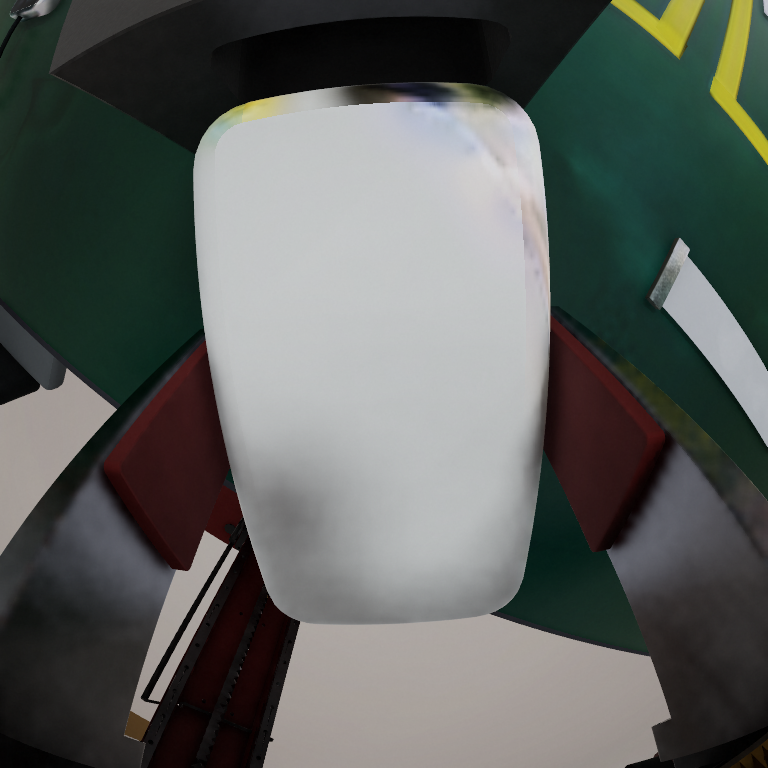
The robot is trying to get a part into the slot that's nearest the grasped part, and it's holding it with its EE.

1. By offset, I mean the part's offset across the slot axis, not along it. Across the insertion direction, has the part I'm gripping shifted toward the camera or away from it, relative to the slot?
It has shifted toward the camera.
